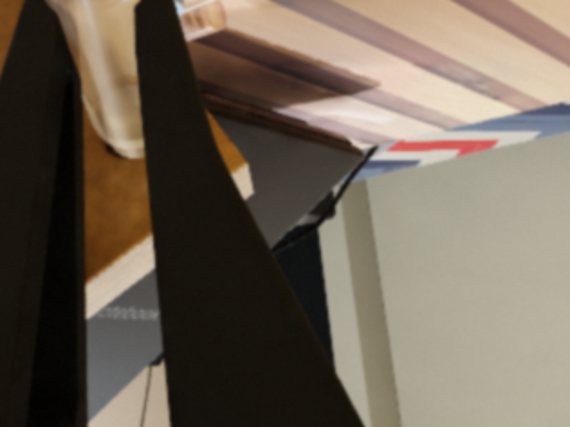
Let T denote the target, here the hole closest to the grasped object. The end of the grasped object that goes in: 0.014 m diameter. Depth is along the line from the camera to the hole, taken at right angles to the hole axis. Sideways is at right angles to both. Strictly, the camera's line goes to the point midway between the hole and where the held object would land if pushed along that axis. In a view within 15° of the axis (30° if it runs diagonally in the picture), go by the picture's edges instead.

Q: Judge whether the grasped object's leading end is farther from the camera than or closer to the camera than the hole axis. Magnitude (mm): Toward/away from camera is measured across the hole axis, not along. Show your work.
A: Leading end at (136, 131), hole at (129, 120)
Gap along the axis ≈ 2.0 mm
Pushed straight in, it lands at (137, 134)
Its miss has a component of 16.5 px closer to the camera
Scale that way ≈ 5.06 px/mm
Offset = 16.5 / 5.06 = 3.3 mm
=> closer, 3.3 mm

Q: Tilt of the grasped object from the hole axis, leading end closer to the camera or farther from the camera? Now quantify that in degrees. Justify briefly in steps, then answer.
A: If it were straight, the grasped object would be seen about 17° from end-on
It's seen about 20° from end-on
Its rear end leans 20 - 17 = 3° farther from the camera, so its leading end points closer to the camera
=> closer, 3°
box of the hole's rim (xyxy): [91, 83, 167, 158]
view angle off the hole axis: 18°
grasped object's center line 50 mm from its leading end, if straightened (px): (79, 40)
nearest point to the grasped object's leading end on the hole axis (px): (127, 117)
